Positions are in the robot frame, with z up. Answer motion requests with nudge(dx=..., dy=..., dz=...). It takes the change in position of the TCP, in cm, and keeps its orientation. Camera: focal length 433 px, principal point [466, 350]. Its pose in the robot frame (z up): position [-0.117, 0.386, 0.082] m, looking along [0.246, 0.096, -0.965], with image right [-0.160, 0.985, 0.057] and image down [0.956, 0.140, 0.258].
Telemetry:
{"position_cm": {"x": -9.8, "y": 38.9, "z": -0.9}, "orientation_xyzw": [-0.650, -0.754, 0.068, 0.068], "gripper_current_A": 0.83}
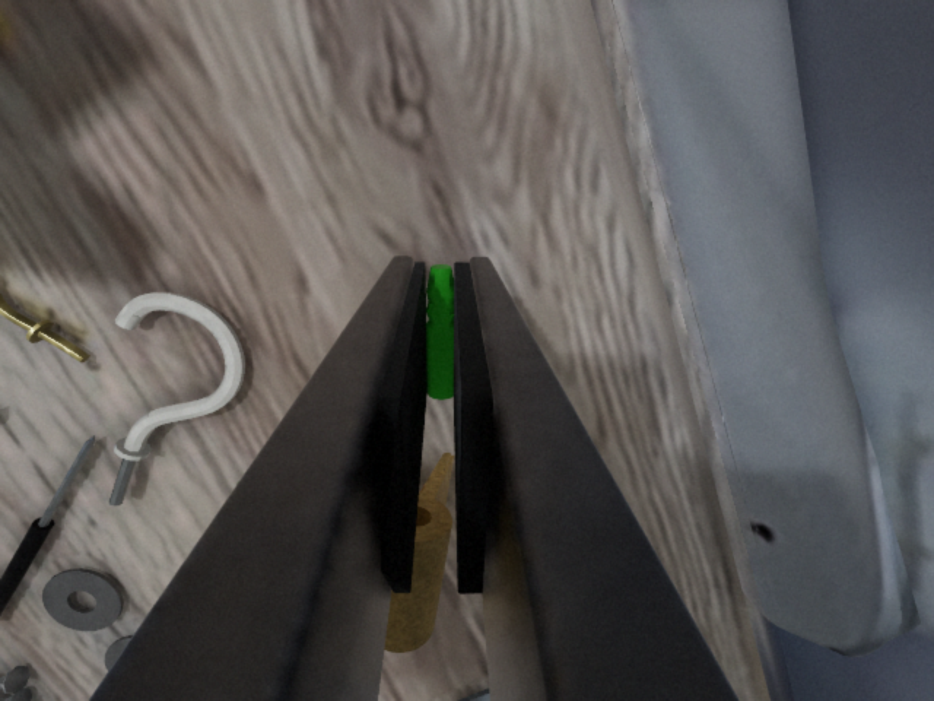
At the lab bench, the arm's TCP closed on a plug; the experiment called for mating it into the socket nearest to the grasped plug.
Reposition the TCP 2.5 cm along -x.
nudge(dx=-2.5, dy=0.0, dz=0.0)
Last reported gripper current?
0.83 A
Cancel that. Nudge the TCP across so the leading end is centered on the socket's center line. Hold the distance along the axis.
nudge(dx=0.0, dy=-0.2, dz=0.0)
